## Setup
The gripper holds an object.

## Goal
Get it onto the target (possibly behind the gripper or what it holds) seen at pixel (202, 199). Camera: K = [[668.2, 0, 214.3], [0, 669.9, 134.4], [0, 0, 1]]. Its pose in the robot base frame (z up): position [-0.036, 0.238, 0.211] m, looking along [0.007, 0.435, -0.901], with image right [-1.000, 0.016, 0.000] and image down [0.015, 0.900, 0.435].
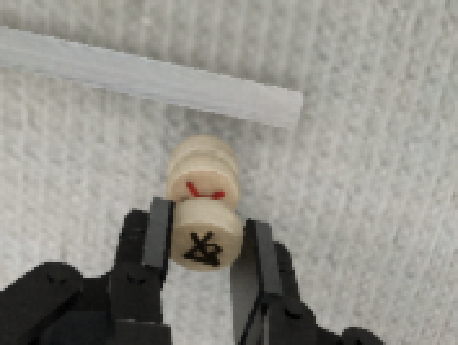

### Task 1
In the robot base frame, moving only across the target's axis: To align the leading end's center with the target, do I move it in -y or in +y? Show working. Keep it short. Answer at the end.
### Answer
Move right ≈ -0.8 mm, along [-1.00, 0.05, 0.00]
Move away from the camera ≈ -3.0 mm, along [0.05, 1.00, 0.00]
y: -0.8 × 0.05 + -3.0 × 1.0 = -3.0 mm
=> -y
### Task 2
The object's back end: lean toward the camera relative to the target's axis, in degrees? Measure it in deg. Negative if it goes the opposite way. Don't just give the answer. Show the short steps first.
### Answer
If it were straight, the object would be seen about 33° from end-on
It's seen about 46° from end-on
Its back end leans 46 - 33 = 13° away from the camera, so its leading end points toward the camera
=> -13
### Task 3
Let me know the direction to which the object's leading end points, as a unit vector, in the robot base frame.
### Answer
[-0.06, -0.22, -0.97]
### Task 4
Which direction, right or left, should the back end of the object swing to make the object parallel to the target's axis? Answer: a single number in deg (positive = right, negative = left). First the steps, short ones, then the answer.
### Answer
Leading end at (204, 222)
10 mm back along its center line: (202, 245)
If it were straight, that would be at (204, 240)
The difference has a component of 1.6 px left
At about 3.27 px/mm, that's 1.6 / 3.27 = 0.5 mm
Its back end leans asin(0.5 / 10) = 3° that way, so its leading end points right
=> 3
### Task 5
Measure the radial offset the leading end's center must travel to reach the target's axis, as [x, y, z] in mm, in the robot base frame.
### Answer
[0.7, -3.0, 0.0]
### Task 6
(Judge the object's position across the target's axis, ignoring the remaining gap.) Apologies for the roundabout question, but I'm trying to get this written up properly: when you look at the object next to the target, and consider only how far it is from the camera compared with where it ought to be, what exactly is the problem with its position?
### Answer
It's too far from the camera
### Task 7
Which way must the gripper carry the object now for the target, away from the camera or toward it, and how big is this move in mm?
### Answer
Toward the camera, 3.0 mm.
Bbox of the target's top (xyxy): [167, 168, 237, 229]
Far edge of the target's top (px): (201, 229)
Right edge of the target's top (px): (238, 200)
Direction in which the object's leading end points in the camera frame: [0.06, -0.62, 0.78]
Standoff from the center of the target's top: 8.8 mm
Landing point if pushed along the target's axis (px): (204, 207)
